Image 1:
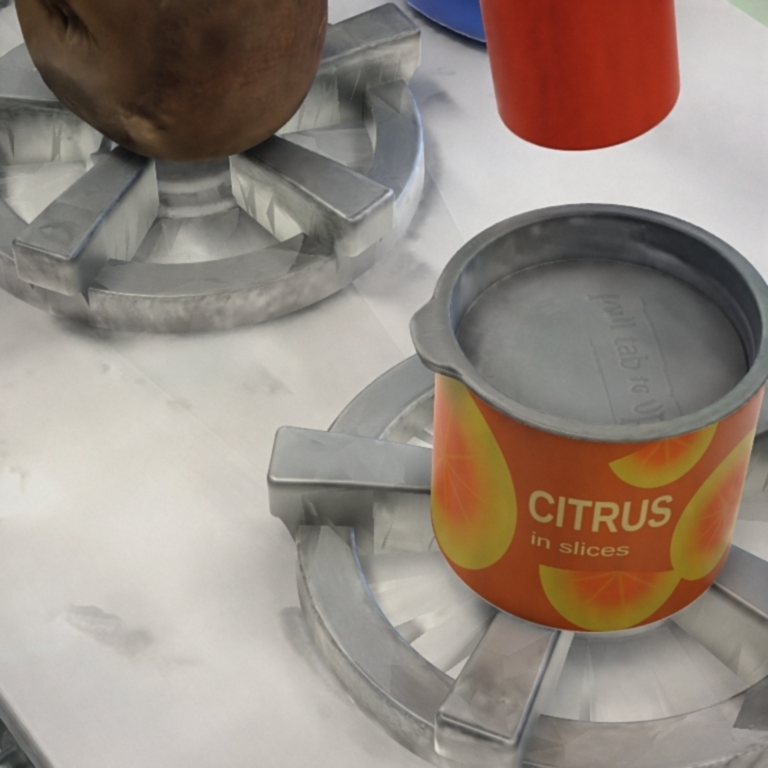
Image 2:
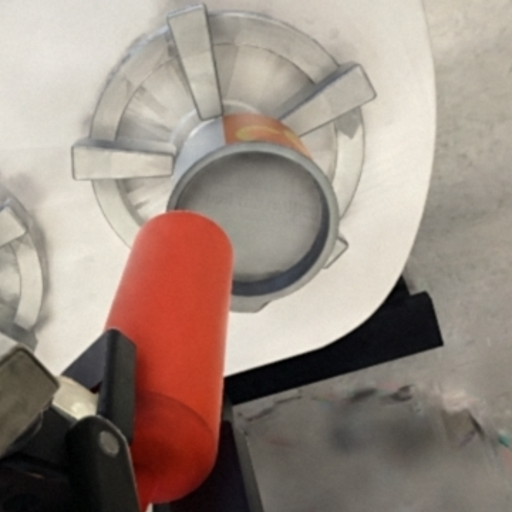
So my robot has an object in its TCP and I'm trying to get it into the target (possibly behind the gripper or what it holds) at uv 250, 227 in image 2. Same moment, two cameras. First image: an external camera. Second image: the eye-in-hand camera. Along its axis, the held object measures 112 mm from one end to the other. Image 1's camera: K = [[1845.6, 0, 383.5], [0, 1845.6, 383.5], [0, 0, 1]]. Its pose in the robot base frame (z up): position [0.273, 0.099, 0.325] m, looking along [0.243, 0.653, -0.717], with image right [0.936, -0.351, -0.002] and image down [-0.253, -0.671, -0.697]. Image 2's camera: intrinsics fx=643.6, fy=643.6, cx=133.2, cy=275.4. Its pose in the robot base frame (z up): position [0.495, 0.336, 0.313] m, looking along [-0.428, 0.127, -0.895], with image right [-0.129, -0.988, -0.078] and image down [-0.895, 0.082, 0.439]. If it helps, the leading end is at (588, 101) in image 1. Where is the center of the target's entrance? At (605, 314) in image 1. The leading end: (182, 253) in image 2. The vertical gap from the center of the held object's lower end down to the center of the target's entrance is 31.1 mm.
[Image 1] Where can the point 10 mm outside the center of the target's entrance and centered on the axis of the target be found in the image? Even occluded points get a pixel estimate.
(609, 275)
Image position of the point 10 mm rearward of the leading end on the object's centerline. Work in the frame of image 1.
(583, 55)
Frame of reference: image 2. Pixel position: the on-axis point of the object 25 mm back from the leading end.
(173, 296)
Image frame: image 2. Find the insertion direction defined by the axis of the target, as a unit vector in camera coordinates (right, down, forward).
[0.08, -0.44, 0.89]
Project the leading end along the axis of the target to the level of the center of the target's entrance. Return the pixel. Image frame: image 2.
(183, 219)
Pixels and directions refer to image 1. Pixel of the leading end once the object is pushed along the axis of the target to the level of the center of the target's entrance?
(576, 226)
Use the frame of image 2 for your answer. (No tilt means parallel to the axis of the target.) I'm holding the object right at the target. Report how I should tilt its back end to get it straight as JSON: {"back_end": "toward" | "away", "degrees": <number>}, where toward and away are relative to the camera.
{"back_end": "toward", "degrees": 8}
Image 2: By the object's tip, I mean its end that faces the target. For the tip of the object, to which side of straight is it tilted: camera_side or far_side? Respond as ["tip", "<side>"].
["tip", "camera_side"]
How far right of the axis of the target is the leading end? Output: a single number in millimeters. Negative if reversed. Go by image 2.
-25
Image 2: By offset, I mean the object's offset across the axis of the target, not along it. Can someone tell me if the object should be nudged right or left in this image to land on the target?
It should be nudged right.
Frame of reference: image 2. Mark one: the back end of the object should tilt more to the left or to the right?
right
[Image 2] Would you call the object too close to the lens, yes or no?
Yes
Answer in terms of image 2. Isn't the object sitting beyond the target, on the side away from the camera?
No
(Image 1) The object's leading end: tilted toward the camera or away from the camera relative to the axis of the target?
toward
